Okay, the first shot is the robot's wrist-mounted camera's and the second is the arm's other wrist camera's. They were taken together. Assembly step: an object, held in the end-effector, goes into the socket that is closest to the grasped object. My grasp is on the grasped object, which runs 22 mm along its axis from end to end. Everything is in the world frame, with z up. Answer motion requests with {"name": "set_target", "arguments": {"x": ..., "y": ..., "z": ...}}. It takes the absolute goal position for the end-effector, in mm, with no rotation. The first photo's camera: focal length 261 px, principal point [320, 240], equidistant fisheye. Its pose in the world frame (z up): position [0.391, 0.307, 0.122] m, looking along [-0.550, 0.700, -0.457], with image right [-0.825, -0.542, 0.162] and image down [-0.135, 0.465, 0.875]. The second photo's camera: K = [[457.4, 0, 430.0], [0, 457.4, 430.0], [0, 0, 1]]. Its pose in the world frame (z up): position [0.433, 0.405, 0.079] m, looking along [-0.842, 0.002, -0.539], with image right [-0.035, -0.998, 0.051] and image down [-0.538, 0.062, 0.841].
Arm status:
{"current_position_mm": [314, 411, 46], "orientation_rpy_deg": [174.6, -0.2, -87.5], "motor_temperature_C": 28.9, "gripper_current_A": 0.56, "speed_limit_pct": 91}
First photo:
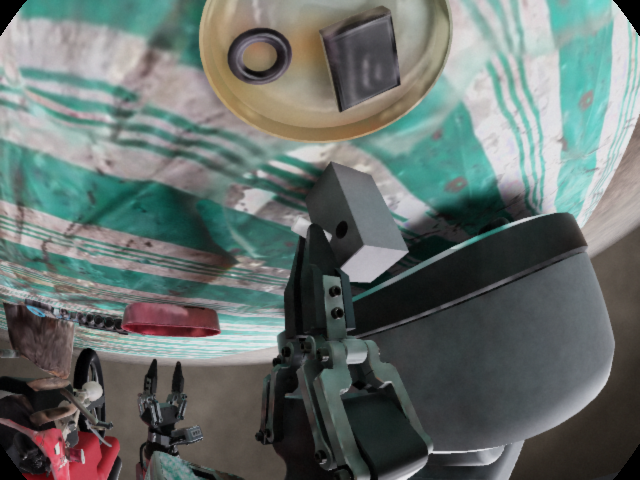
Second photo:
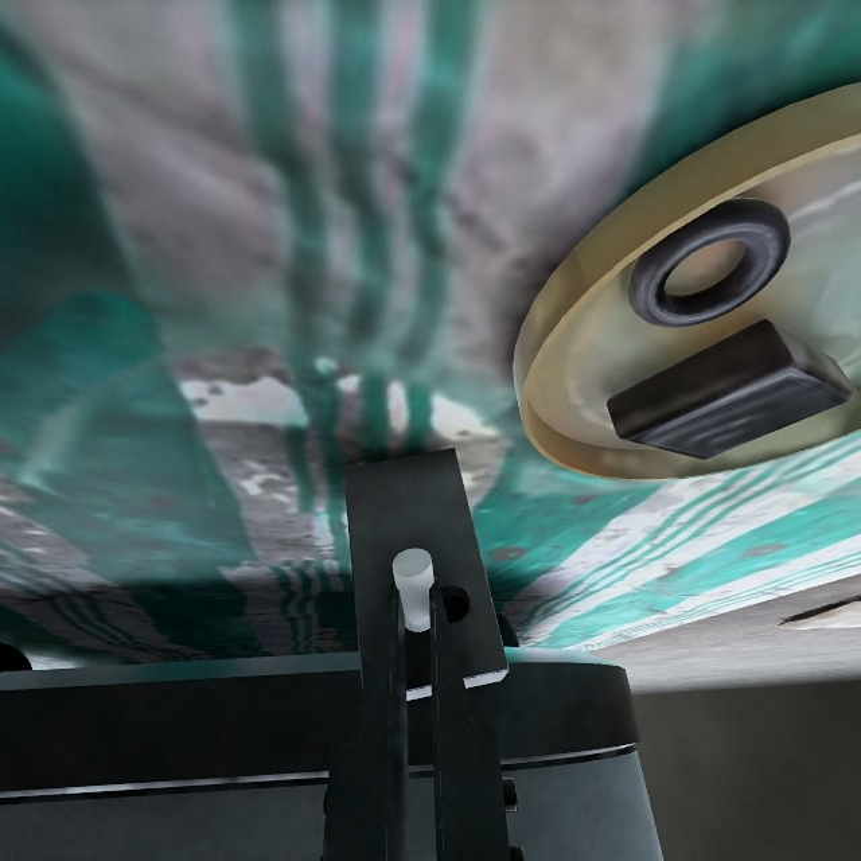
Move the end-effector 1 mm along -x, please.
{"name": "set_target", "arguments": {"x": 313, "y": 411, "z": 46}}
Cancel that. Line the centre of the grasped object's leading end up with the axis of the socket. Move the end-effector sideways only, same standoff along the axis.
{"name": "set_target", "arguments": {"x": 314, "y": 403, "z": 42}}
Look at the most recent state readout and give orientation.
[174.6, -0.2, -87.5]
